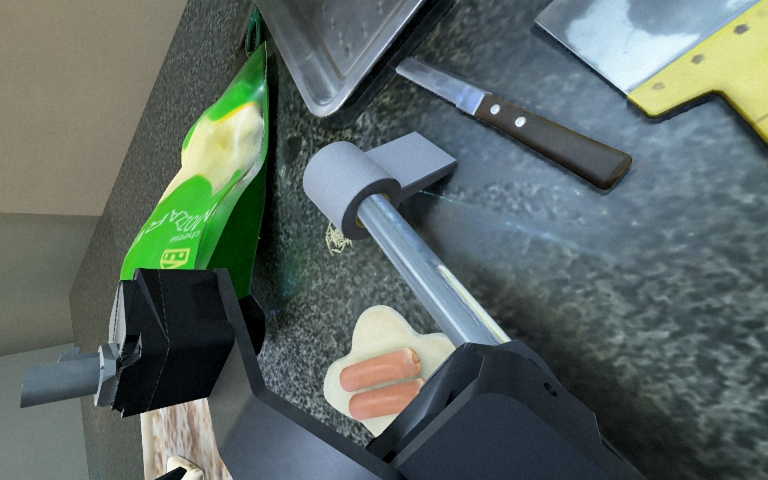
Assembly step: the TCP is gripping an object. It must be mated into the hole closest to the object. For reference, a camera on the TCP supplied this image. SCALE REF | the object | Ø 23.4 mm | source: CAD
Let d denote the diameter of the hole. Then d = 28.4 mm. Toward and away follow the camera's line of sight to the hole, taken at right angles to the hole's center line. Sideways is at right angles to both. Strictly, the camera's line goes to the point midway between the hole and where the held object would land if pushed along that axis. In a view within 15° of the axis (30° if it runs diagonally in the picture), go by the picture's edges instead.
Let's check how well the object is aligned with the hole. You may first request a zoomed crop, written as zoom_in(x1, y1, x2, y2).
zoom_in(320, 130, 510, 320)
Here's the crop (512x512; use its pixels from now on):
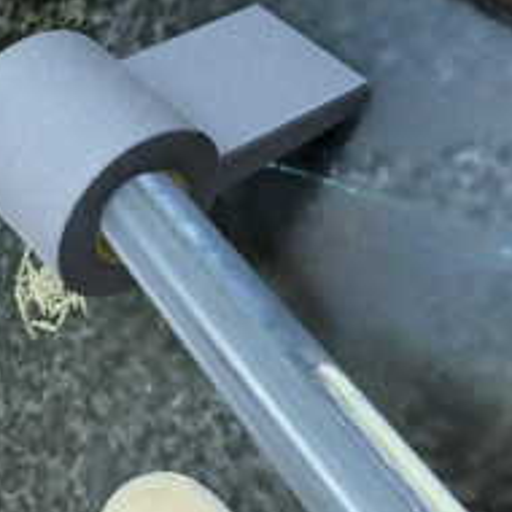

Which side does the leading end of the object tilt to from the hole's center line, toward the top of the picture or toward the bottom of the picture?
up

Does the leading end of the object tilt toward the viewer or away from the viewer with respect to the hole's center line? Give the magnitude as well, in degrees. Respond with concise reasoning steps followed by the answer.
If it were straight, the object would be seen about 56° from end-on
It's seen about 47° from end-on
Its rear end leans 56 - 47 = 9° toward the viewer, so its leading end points away from the viewer
So: away, 9°

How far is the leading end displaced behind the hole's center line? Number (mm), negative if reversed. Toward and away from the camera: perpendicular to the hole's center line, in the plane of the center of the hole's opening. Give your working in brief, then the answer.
Leading end at [140, 209], hole at [143, 218]
Gap along the axis ≈ 3.2 mm
Pushed straight in, it lands at [132, 202]
Its miss has a component of 18.2 px toward the viewer
Scale that way ≈ 2.1 px/mm
Offset = 18.2 / 2.1 = 8.7 mm
So: -8.7
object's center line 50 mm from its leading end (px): [242, 336]
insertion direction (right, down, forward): [-0.62, -0.62, 0.47]
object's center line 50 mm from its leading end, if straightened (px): [269, 333]
